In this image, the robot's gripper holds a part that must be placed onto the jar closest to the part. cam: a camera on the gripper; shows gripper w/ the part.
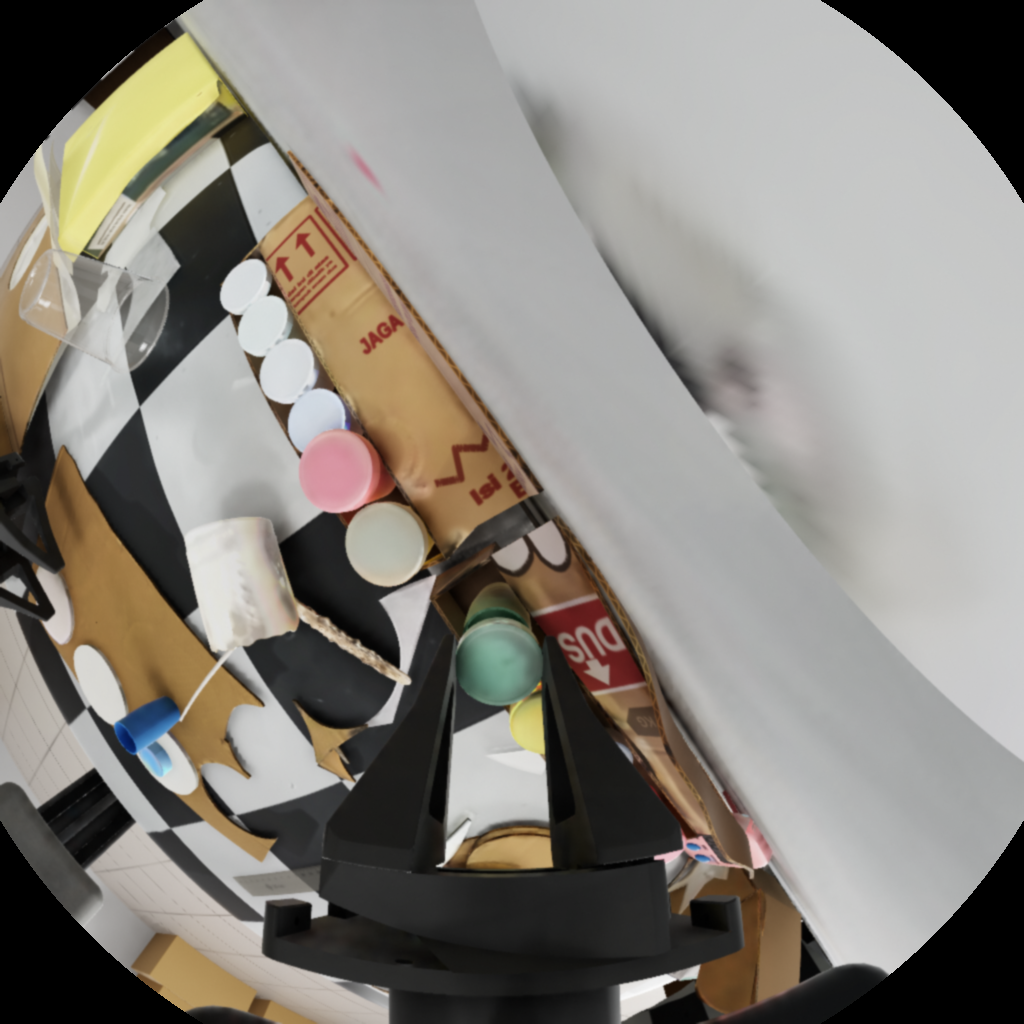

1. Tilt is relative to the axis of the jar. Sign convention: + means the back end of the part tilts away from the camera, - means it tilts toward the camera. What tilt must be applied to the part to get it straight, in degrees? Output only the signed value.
+5
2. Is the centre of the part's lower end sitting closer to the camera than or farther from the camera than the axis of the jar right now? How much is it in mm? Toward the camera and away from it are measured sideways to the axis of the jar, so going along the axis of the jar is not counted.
Farther, 5.4 mm
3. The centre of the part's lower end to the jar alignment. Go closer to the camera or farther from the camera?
Closer
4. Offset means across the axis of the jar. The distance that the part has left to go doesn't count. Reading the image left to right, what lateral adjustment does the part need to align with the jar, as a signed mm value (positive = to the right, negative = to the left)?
-1.1 mm
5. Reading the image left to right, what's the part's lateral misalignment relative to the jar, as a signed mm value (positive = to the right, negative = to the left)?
+1.1 mm
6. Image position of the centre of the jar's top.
(496, 639)
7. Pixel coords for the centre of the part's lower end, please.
(498, 658)
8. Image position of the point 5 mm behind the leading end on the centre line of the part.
(499, 662)
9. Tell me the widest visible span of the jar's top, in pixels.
69 px
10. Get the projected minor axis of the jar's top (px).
63 px
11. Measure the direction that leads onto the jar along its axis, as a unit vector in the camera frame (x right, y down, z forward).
[-0.01, -0.05, 1.00]
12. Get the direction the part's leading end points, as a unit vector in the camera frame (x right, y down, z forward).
[-0.06, 0.02, 1.00]
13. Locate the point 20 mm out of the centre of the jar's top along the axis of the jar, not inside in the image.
(495, 661)
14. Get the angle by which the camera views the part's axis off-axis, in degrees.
19°
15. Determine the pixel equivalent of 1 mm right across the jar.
2.7
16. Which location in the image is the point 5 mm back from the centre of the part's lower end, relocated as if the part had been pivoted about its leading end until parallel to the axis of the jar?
(498, 663)
